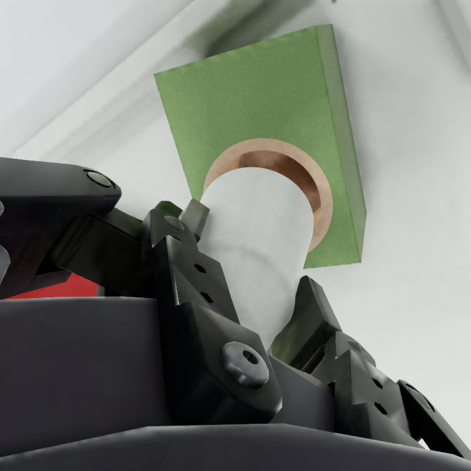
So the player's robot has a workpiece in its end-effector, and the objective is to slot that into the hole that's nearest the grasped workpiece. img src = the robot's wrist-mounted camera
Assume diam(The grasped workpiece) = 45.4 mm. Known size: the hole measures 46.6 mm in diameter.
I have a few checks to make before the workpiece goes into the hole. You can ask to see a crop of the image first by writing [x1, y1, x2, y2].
[140, 70, 400, 330]
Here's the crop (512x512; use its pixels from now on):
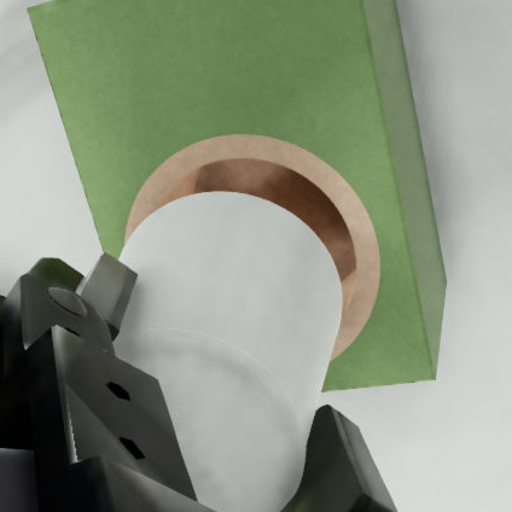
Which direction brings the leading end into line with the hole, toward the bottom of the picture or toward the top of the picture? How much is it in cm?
Up, 0.05 cm
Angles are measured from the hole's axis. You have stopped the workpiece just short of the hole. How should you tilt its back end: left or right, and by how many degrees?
Left, 5°
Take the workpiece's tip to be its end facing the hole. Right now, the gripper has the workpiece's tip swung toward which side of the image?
Left
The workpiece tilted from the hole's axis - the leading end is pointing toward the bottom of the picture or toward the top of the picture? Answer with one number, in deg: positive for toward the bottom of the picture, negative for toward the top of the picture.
-5
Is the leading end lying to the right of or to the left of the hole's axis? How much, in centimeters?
Right, 0.01 cm
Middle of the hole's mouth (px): (247, 264)
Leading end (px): (227, 297)
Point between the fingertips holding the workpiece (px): (199, 376)
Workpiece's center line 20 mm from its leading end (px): (209, 349)
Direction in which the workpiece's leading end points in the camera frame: [0.20, -0.49, 0.85]
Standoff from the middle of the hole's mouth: 1.75 cm
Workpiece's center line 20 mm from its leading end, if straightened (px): (199, 339)
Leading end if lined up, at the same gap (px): (226, 295)
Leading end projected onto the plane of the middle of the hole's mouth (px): (247, 266)
